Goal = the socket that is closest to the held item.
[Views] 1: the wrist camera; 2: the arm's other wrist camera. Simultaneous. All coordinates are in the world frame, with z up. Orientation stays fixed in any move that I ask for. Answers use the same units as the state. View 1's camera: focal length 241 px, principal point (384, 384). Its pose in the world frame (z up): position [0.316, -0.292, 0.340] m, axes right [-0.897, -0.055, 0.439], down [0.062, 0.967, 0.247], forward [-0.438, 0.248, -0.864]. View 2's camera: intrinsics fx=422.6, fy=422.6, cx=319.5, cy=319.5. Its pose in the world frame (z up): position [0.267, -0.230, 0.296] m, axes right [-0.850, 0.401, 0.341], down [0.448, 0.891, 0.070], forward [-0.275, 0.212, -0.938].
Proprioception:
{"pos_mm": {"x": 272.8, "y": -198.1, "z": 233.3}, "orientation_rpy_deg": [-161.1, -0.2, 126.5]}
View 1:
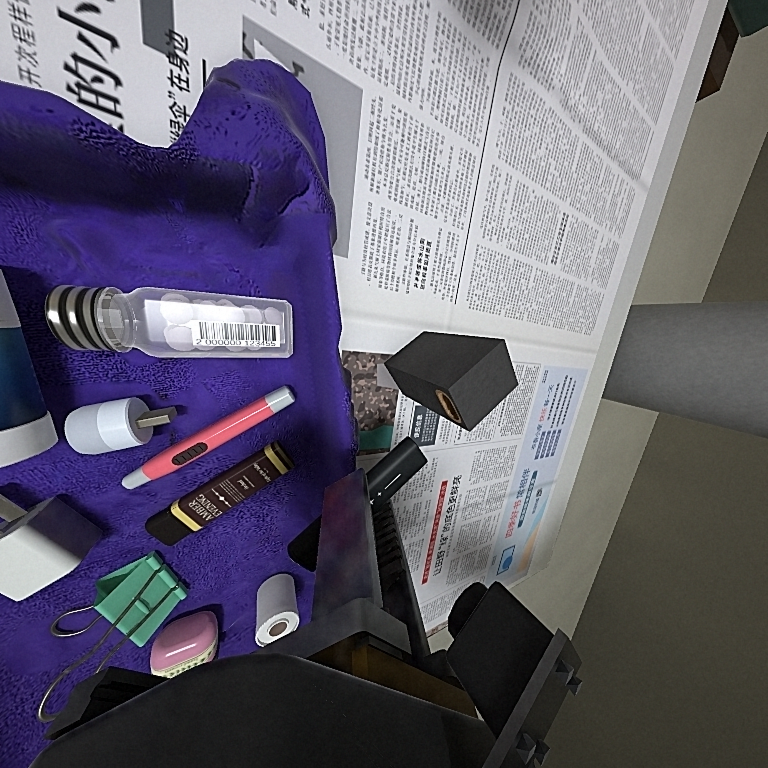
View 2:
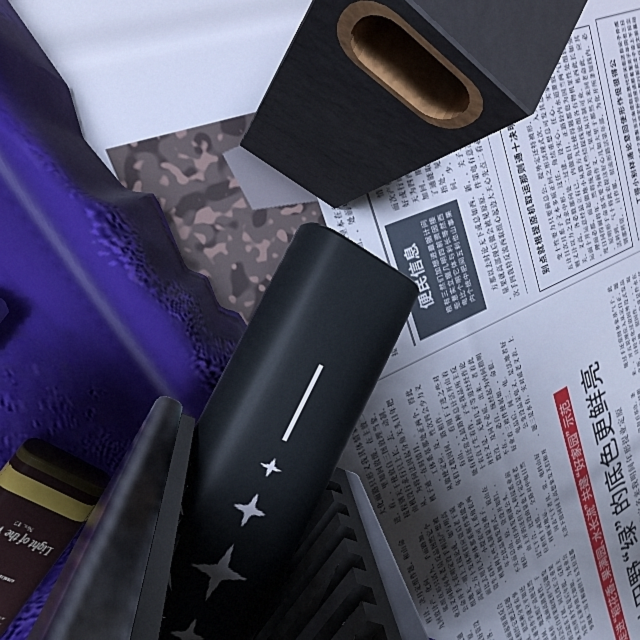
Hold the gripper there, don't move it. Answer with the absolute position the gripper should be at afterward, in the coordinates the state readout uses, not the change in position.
{"x": 272.8, "y": -198.1, "z": 233.3}
